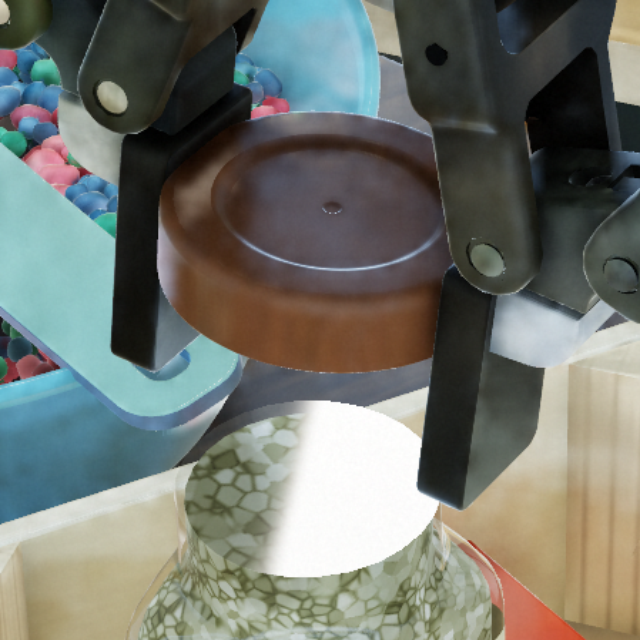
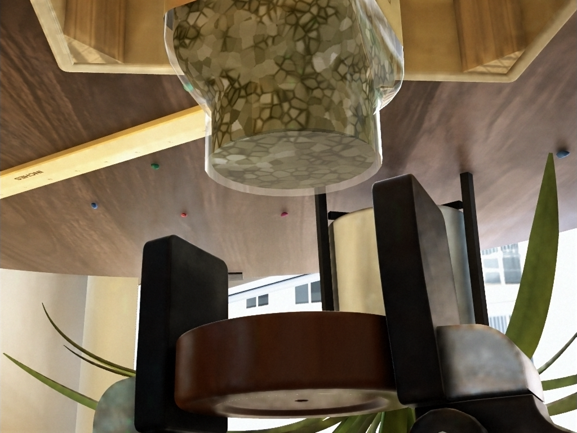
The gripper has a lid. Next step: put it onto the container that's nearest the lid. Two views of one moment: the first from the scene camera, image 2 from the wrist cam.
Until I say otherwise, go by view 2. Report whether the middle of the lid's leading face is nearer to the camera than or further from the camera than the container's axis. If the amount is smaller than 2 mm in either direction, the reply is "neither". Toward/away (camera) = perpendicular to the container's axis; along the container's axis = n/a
nearer

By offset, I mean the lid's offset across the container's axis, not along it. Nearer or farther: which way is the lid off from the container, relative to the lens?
Nearer

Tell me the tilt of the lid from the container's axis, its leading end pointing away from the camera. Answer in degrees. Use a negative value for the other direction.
6

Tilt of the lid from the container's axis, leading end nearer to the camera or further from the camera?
further

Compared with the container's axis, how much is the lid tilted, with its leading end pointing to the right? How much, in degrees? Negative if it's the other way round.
0

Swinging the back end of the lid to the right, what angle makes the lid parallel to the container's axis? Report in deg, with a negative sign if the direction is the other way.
0
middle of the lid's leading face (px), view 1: (327, 274)
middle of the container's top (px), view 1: (307, 485)
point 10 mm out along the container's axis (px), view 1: (306, 430)
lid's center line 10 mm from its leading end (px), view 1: (332, 212)
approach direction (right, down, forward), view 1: [-0.01, 0.77, 0.64]
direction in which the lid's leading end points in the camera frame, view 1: [-0.09, 0.80, 0.59]
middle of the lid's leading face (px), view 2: (299, 340)
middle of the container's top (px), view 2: (293, 168)
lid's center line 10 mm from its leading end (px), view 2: (301, 396)
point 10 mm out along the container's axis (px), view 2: (294, 214)
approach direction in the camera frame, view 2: [-0.03, -0.95, 0.30]
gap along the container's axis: 36 mm
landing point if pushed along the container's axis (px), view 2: (293, 161)
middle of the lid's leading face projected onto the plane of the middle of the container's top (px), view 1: (333, 475)
